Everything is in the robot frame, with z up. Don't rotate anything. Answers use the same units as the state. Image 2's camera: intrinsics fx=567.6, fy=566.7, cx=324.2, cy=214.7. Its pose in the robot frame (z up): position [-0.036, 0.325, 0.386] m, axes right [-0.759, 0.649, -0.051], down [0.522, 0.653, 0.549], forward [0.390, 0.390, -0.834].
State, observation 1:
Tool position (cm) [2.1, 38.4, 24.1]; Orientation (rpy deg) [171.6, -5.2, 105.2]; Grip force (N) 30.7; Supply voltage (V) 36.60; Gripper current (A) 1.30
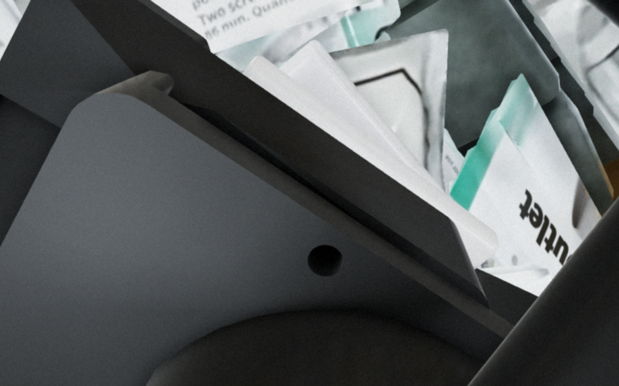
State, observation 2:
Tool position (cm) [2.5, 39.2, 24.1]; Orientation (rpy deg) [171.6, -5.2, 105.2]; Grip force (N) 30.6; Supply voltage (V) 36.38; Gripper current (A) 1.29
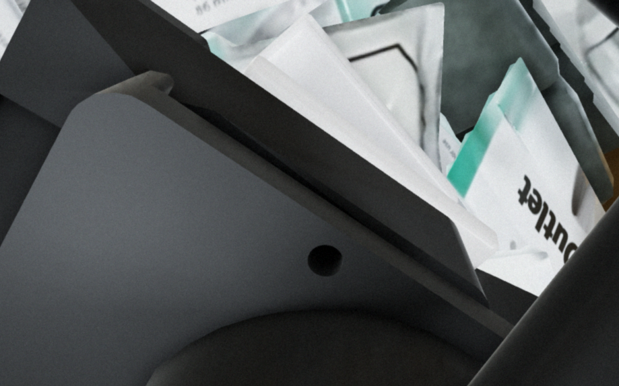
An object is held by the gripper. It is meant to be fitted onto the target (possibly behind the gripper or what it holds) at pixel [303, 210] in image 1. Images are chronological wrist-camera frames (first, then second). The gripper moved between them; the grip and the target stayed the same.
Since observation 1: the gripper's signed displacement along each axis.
[0.4, 0.8, 0.0]
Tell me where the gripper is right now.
[2.5, 39.2, 24.1]
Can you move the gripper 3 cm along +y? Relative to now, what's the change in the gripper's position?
[0.0, 3.0, 0.0]
